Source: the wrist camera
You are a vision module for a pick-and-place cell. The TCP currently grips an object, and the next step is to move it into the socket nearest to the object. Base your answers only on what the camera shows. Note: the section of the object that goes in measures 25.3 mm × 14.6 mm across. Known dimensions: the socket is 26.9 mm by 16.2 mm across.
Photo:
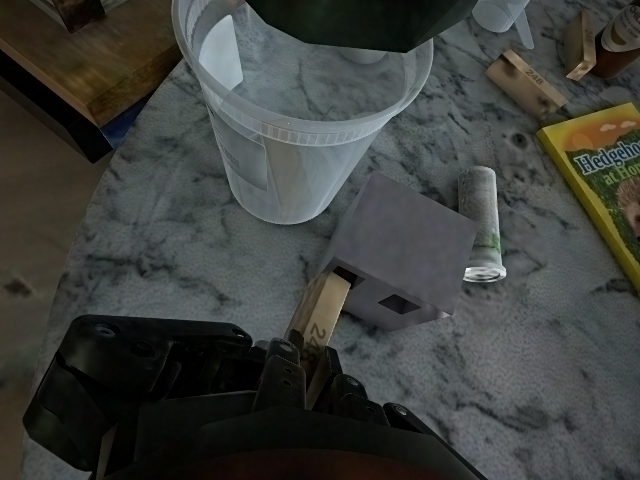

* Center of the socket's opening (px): (345,278)
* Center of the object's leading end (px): (329,281)
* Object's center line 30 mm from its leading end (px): (307,331)
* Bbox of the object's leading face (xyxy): [309, 269, 351, 291]
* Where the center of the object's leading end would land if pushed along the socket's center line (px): (333,272)

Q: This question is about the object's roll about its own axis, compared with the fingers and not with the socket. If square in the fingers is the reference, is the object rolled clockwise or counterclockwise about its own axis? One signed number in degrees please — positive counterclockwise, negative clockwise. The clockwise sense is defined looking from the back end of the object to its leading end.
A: -14

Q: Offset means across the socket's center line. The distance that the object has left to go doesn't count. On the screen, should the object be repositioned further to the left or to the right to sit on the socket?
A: It should be repositioned further to the right.

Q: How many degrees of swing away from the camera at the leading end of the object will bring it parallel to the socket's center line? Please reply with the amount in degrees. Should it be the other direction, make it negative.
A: -6

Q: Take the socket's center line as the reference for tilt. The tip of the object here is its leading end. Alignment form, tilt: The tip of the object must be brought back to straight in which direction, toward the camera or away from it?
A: The tip must be brought back 6° toward the camera.

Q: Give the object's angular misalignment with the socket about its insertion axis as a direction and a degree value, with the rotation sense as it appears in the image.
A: clockwise 15 deg

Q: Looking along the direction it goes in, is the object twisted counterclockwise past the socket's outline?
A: No.

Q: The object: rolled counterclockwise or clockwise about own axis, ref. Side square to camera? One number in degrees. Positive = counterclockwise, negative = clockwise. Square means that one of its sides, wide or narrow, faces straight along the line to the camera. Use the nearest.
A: -21
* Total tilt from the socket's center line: 6 degrees
